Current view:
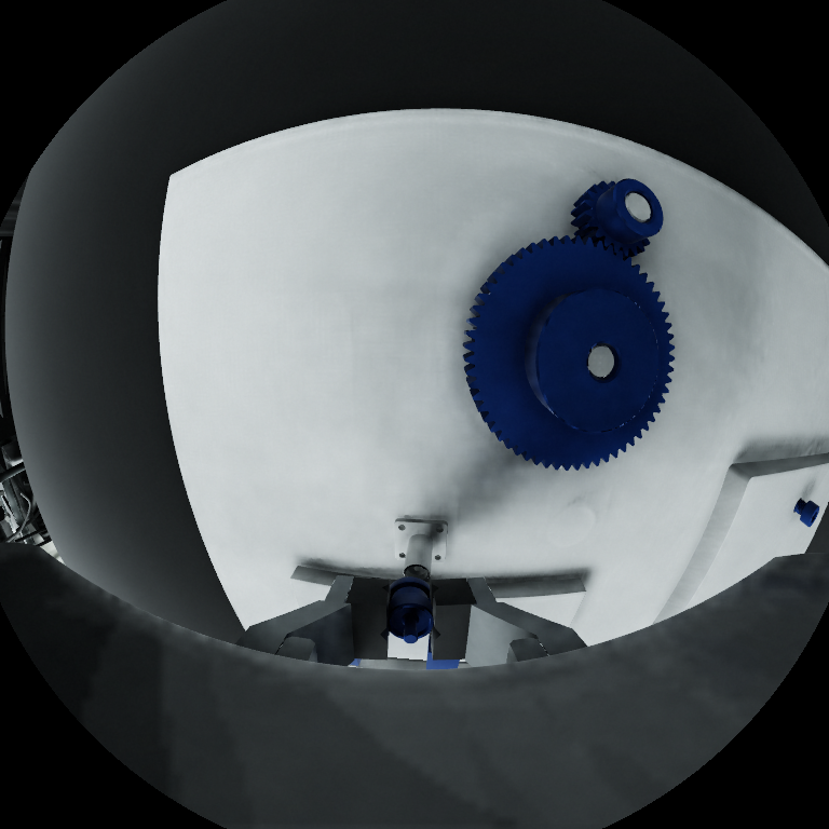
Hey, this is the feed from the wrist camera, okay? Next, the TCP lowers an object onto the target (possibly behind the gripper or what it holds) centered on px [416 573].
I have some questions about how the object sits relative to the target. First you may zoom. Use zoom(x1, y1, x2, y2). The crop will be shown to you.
zoom(310, 520, 490, 700)
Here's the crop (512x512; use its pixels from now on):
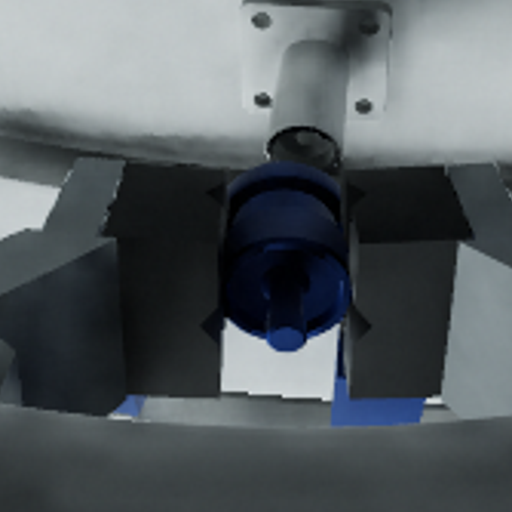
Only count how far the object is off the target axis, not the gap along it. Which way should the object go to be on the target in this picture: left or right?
right
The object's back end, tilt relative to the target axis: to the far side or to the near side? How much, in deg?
18° to the near side
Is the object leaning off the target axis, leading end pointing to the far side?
yes
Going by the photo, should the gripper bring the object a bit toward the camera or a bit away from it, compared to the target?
A bit toward the camera, 5.1 mm.
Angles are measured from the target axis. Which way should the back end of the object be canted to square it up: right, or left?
It should be canted left.
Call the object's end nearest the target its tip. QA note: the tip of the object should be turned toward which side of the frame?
Right
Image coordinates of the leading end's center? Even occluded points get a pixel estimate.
(283, 214)
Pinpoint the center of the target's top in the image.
(303, 151)
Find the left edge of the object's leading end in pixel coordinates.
(218, 207)
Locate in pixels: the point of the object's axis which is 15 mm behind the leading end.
(285, 296)
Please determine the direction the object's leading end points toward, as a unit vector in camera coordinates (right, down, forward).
[-0.02, 0.03, 1.00]
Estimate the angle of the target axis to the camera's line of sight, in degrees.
45
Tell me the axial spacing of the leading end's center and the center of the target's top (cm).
0.49
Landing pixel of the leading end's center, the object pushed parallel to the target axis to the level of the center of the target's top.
(288, 181)
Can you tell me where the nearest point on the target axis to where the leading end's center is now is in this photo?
(298, 184)
